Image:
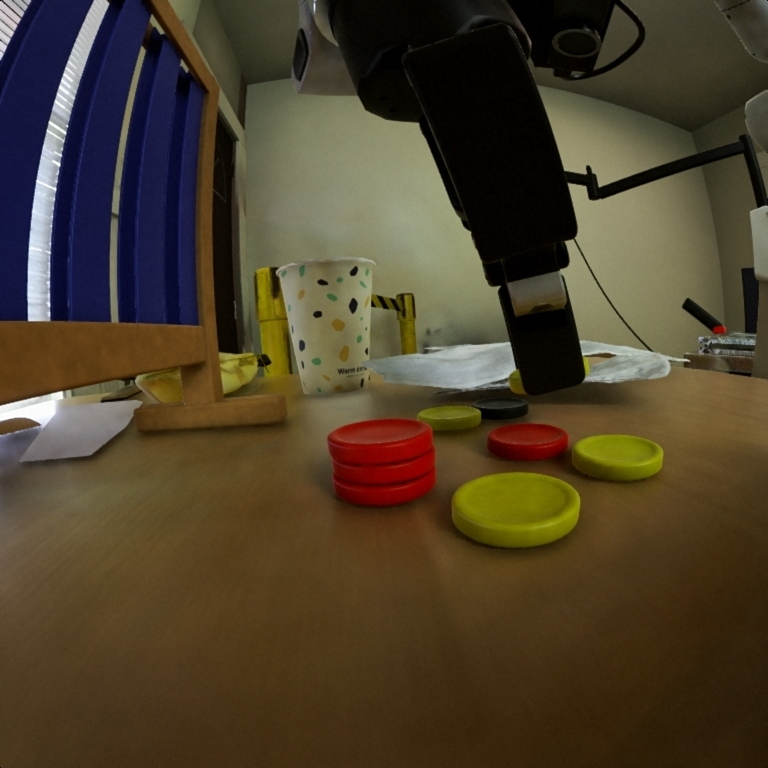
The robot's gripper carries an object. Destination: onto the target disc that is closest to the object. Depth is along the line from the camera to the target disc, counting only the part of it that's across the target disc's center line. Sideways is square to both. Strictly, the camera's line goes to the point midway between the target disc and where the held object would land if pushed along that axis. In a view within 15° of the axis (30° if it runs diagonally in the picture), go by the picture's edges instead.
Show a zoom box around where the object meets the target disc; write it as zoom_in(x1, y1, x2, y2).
zoom_in(450, 310, 670, 530)
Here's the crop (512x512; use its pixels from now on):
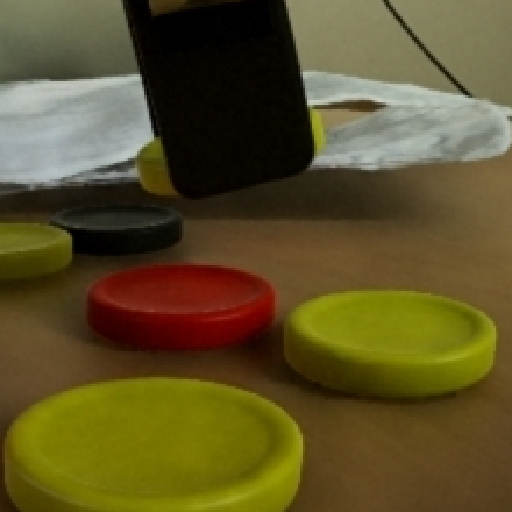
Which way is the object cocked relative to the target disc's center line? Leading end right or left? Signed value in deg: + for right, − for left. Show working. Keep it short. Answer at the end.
Leading end at (233, 164)
10 mm back along its center line: (219, 105)
If it were straight, that would be at (231, 103)
The difference has a component of 12.3 px left
At about 5.99 px/mm, that's 12.3 / 5.99 = 2.1 mm
Its upper end leans asin(2.1 / 10) = 12° that way, so its leading end points right
Answer: 12
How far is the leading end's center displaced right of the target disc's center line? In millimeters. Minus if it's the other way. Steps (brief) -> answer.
Leading end at (233, 164), target disc at (180, 286)
Gap along the axis ≈ 19.0 mm
Pushed straight on, it lands at (233, 277)
Its miss has a component of 52.6 px right
Scale that way ≈ 5.9 px/mm
Offset = 52.6 / 5.9 = 8.9 mm
Answer: 8.9
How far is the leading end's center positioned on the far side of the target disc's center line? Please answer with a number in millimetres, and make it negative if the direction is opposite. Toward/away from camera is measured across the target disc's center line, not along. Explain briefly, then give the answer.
Leading end at (233, 164), target disc at (180, 286)
Gap along the axis ≈ 19.0 mm
Pushed straight on, it lands at (233, 277)
Its miss has a component of 9.4 px away from the camera
Scale that way ≈ 1.63 px/mm
Offset = 9.4 / 1.63 = 5.8 mm
Answer: 5.8
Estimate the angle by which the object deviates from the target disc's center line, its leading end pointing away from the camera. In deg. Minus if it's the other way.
6
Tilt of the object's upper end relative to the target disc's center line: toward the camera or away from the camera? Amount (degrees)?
toward, 6°
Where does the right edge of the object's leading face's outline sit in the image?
(325, 142)
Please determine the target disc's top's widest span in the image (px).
191 px
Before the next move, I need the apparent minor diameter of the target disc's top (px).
54 px
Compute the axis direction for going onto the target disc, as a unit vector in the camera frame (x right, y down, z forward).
[0.08, 0.99, 0.13]
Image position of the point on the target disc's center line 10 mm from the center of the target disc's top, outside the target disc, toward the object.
(180, 226)
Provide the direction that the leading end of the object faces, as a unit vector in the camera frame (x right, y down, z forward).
[0.30, 0.94, 0.13]
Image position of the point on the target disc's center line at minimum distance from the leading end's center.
(179, 170)
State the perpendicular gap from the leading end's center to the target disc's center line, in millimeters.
10.6 mm
